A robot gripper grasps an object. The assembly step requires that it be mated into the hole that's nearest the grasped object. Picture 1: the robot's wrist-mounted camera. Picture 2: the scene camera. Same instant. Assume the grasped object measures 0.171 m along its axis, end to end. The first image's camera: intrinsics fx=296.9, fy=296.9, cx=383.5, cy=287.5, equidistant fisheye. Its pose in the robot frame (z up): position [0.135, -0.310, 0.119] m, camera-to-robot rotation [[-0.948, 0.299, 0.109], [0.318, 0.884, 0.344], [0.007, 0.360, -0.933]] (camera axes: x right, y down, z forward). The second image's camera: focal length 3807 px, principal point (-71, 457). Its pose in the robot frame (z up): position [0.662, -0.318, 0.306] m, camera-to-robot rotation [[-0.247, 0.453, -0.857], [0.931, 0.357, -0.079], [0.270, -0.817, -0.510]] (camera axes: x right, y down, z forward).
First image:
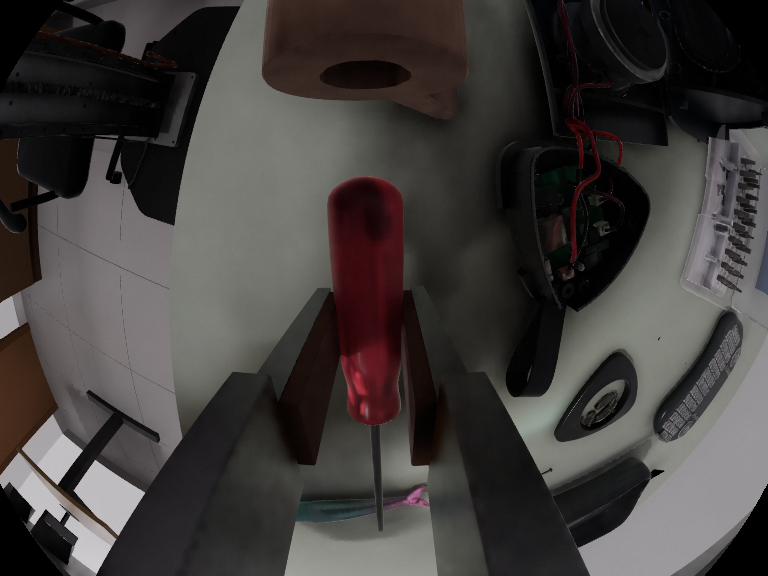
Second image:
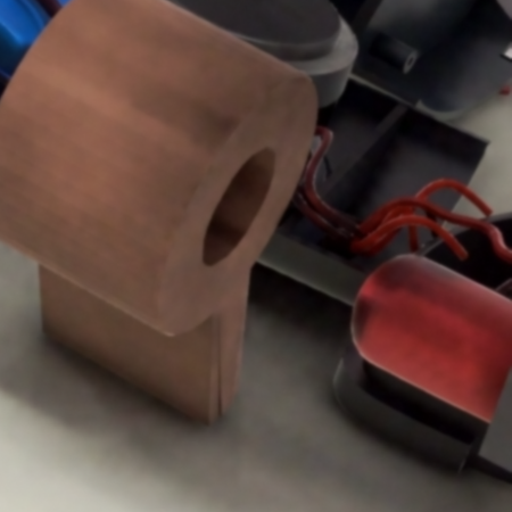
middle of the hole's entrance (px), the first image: (365, 76)
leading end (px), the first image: (364, 176)
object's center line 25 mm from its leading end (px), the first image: (367, 278)
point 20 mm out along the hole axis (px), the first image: (366, 160)
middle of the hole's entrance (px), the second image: (239, 206)
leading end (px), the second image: (363, 291)
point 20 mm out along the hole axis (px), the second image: (349, 266)
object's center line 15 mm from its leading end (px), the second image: (448, 336)
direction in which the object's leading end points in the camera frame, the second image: [-0.81, -0.47, 0.34]
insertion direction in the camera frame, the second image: [-0.81, -0.48, 0.34]
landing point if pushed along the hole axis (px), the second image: (233, 220)
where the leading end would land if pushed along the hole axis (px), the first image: (363, 79)
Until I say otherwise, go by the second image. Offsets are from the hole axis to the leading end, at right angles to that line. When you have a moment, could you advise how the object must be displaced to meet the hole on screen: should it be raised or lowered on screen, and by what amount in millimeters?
Raised, 2.2 mm
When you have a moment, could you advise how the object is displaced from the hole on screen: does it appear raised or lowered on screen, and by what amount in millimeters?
Lowered, 2.2 mm
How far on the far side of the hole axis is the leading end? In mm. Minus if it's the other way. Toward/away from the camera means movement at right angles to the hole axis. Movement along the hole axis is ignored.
+0.5
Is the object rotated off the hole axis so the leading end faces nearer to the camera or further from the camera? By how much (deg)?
0°
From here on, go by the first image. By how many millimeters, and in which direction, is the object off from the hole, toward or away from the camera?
2.2 mm away from the camera
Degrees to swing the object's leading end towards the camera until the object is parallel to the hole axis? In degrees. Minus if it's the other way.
+1
